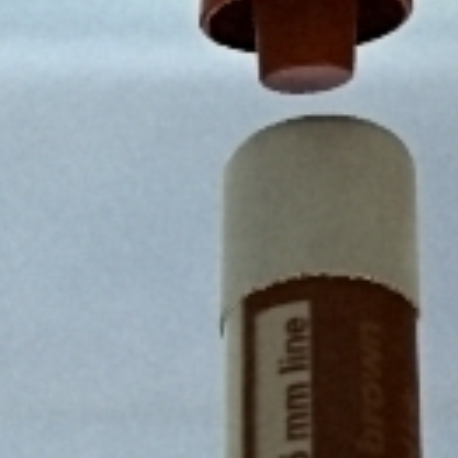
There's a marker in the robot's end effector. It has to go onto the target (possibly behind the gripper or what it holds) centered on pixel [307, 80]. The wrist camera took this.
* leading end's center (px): (316, 168)
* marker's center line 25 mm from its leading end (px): (322, 408)
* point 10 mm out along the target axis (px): (310, 190)
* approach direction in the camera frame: [-0.02, -1.00, 0.06]
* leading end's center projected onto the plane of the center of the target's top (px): (315, 102)
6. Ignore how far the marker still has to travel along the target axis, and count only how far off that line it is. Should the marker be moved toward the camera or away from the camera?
toward the camera
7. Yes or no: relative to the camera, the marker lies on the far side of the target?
Yes
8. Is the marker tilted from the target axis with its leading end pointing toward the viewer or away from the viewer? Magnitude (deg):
away, 19 deg
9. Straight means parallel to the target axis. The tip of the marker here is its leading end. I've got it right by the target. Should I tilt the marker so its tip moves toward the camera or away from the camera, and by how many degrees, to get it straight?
Tip toward the camera, 19°
